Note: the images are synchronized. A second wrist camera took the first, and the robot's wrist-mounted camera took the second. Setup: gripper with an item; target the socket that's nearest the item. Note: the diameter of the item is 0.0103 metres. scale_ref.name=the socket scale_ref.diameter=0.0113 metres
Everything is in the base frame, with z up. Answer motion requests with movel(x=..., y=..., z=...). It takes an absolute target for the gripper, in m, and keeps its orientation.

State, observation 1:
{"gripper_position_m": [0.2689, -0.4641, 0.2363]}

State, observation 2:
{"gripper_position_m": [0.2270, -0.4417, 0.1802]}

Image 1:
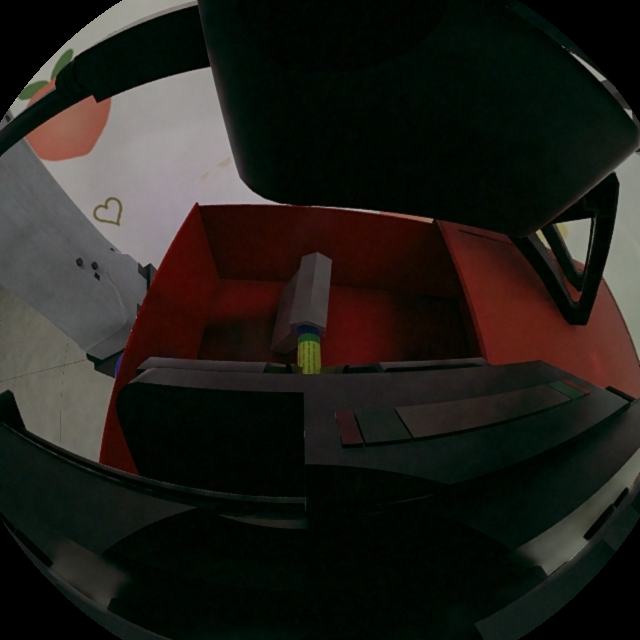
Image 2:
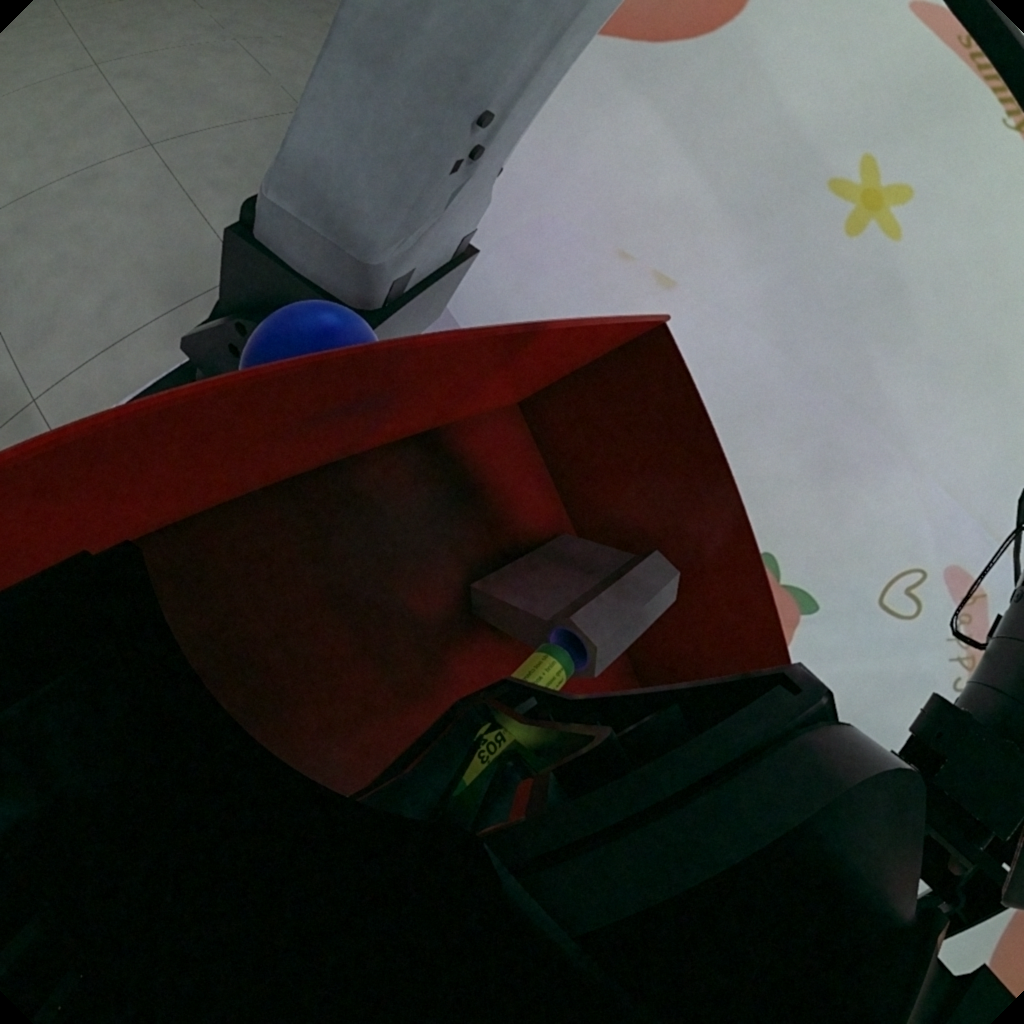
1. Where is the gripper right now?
[0.2270, -0.4417, 0.1802]

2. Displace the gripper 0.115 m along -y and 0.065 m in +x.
movel(x=0.2920, y=-0.5567, z=0.1802)
